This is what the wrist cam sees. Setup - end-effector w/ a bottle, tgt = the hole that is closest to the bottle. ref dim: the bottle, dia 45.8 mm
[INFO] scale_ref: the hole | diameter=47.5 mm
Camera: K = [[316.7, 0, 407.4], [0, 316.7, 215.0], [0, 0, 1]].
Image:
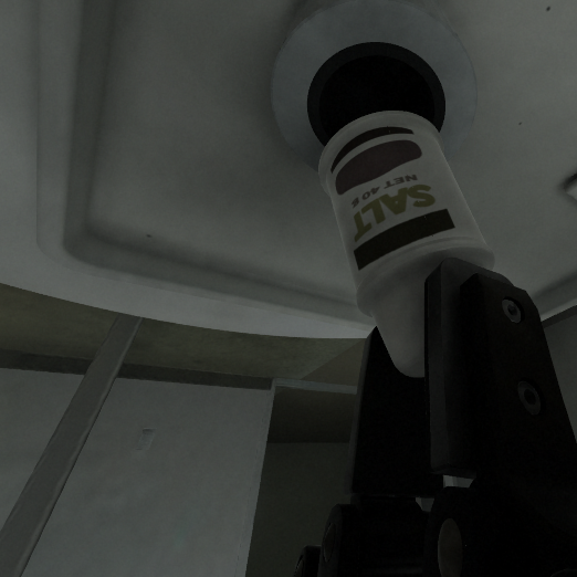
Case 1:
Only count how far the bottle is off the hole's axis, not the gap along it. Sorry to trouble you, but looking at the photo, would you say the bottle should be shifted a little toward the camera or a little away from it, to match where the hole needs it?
toward
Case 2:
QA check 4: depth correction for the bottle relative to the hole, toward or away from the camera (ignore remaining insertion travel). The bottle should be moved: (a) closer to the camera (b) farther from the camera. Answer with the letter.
a
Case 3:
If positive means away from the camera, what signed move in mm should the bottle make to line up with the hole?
-3.4 mm
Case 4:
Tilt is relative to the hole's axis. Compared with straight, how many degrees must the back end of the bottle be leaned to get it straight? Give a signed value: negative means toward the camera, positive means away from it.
-6°
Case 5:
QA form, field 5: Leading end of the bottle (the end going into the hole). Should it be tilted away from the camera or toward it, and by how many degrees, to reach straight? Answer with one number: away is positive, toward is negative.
6°
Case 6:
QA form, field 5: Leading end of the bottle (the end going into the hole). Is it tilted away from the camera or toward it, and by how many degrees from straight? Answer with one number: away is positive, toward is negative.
-6°
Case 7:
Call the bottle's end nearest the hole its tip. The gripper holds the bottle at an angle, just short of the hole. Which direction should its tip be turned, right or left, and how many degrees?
Right, 12 degrees
